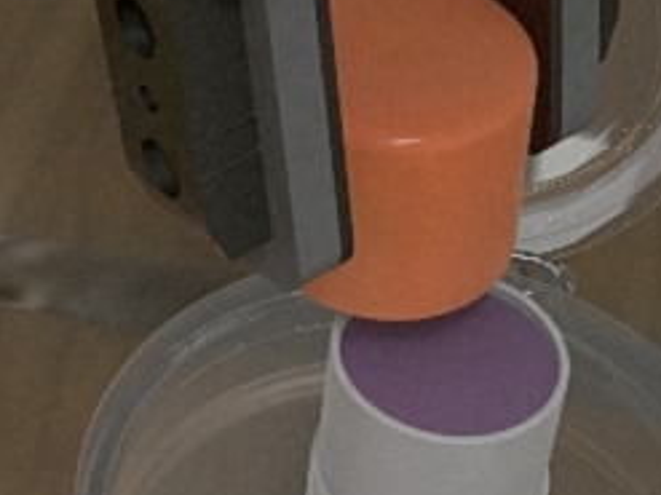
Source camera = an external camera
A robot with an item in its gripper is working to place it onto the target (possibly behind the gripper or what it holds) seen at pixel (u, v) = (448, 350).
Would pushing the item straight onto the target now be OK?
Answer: Not yet. Swing the item's top 2.0° right and 3.3° away from the camera, pivoting on its leading end. Shift the item 8.2 mm right and 10.7 mm towards the camera. Then push it straight on.
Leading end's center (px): (388, 225)
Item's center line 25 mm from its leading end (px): (401, 49)
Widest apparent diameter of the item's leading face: 254 px
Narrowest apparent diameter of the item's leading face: 181 px
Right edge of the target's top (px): (570, 370)
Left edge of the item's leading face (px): (263, 209)
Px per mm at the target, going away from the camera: 6.9
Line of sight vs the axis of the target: 43.6°
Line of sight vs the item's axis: 44.0°
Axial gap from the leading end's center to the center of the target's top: 6.3 mm
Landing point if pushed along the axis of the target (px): (382, 267)
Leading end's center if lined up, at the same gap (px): (455, 307)
